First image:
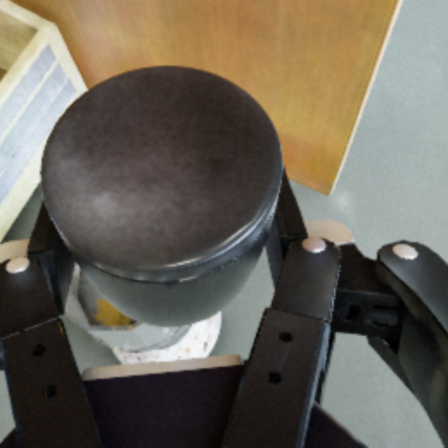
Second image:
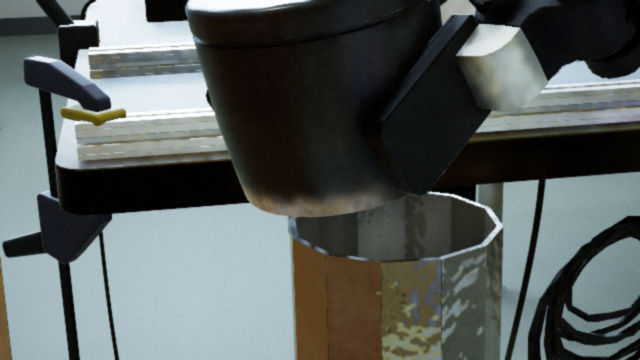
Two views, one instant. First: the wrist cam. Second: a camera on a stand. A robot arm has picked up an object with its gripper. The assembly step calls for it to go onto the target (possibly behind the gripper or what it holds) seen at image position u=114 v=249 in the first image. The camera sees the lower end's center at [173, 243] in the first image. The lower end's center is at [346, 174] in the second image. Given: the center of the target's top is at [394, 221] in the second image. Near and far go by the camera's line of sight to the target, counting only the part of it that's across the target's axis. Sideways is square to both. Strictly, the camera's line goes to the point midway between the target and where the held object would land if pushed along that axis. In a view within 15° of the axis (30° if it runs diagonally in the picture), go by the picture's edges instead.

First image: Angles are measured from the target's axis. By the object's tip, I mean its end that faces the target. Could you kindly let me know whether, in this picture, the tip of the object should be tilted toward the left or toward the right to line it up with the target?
The tip should be tilted toward the right.
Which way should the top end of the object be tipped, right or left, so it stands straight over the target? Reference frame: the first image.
It should be tipped left.
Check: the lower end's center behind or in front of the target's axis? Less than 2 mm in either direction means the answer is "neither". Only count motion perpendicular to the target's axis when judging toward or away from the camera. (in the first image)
in front
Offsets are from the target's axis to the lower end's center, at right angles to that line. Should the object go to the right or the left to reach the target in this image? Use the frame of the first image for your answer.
The left
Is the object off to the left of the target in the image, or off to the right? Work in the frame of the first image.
It's off to the right.
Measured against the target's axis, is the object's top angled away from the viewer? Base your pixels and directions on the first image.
yes
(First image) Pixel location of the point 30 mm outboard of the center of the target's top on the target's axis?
[93, 221]
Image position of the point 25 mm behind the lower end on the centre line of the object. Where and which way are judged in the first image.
[167, 203]
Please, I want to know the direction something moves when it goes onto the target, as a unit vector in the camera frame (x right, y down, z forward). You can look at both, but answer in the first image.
[0.06, 0.47, 0.88]
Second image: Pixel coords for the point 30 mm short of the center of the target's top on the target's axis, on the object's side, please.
[394, 97]
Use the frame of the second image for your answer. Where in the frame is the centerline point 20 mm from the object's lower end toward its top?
[331, 98]
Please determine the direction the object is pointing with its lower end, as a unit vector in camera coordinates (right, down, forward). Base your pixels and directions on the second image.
[0.19, 0.91, 0.37]
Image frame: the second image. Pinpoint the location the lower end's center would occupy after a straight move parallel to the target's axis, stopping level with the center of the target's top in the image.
[347, 200]
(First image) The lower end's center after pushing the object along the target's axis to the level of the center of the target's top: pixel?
[175, 249]
